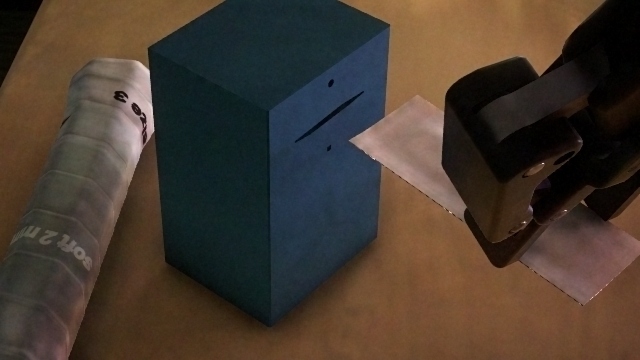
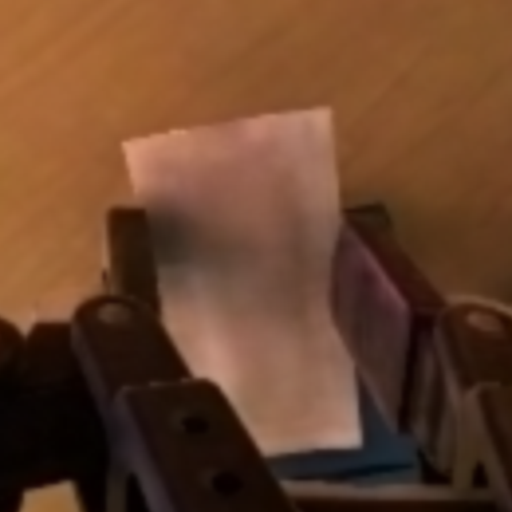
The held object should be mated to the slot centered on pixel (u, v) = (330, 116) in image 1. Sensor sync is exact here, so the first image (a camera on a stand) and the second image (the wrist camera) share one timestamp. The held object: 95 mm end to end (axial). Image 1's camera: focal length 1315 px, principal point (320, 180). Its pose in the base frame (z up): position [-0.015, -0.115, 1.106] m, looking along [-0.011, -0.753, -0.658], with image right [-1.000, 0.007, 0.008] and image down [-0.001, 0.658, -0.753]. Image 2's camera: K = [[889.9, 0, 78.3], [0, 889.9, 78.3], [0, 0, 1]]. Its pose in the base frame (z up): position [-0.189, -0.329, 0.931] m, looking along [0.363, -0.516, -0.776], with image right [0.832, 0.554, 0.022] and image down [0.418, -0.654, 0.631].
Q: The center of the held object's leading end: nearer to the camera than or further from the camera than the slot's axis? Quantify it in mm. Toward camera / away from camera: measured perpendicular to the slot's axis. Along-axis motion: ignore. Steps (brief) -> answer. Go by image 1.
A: Image 1: leading end at (383, 117), slot at (330, 116)
Image 2: leading end at (281, 454), slot at (338, 476)
Let g be the gap along the axis, d the offset away from image 1's camera, and s the offset downward in image 1
s ≈ -7.8 mm
In image 1 it looks 16.3 mm out along the axis: 0.87 g + 0.49 d = 16.3
In image 2 it looks -11.2 mm across the axis (right is positive): -0.73 d + 0.69 s = -11.2
Solving: g = 14.2 mm, d = 8.0 mm
So: 8.0 mm further
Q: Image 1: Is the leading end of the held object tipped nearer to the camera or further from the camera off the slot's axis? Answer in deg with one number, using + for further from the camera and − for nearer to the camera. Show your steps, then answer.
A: Leading end at (383, 117)
50 mm back along its center line: (499, 197)
If it were straight, that would be at (507, 180)
The difference has a component of 1.7 px further from the camera
At about 1.13 px/mm, that's 1.7 / 1.13 = 1.5 mm
Its tail end leans asin(1.5 / 50) = 2° that way, so its leading end points nearer to the camera
So: -2
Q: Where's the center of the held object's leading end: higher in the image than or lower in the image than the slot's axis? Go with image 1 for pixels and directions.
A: higher
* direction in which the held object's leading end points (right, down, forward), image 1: [-0.73, -0.53, 0.44]
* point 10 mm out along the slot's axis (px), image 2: (333, 455)
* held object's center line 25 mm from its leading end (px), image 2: (269, 384)
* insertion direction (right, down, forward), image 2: [0.28, 0.74, 0.61]
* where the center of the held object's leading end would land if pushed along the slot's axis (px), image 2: (290, 483)
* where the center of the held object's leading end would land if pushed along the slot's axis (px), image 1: (350, 101)
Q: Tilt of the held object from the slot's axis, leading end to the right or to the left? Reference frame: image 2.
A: left
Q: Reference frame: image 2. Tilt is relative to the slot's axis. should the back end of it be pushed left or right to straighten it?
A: left
